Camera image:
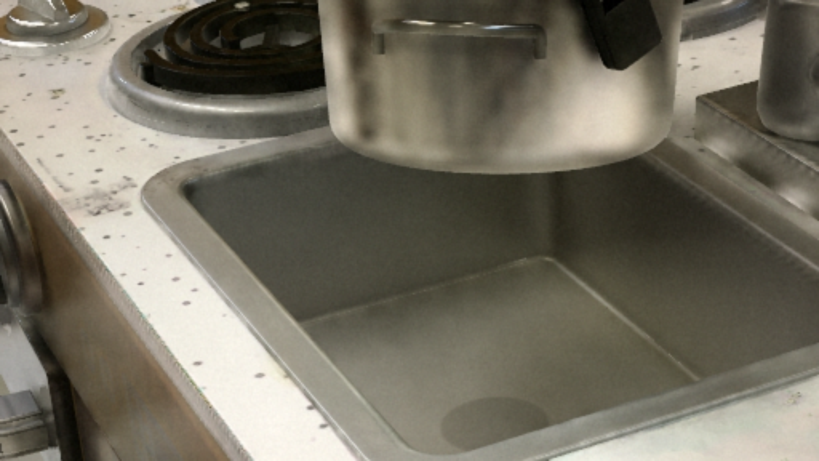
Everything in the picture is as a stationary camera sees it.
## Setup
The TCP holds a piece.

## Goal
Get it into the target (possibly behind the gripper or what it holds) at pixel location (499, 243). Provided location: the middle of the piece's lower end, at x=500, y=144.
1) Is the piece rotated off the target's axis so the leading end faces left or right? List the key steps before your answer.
Leading end at x=500, y=144
30 mm back along its center line: x=500, y=59
If it were straight, that would be at x=495, y=64
The difference has a component of 5.2 px right
At about 2.93 px/mm, that's 5.2 / 2.93 = 1.8 mm
Its back end leans asin(1.8 / 30) = 3° that way, so its leading end points left
So: left
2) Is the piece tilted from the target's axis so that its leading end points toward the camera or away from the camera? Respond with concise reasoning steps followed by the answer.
If it were straight, the piece would be seen about 66° from end-on
It's seen about 78° from end-on
Its back end leans 78 - 66 = 12° away from the camera, so its leading end points toward the camera
So: toward
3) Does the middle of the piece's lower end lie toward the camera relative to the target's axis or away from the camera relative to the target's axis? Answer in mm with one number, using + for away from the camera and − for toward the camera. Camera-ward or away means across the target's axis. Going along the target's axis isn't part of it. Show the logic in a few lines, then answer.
Leading end at x=500, y=144, target at x=499, y=243
Gap along the axis ≈ 23.6 mm
Pushed straight in, it lands at x=504, y=206
Its miss has a component of 37.2 px away from the camera
Scale that way ≈ 1.27 px/mm
Offset = 37.2 / 1.27 = 29.3 mm
So: 29.3
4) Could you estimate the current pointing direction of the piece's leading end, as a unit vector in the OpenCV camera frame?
[0.01, 0.97, 0.24]
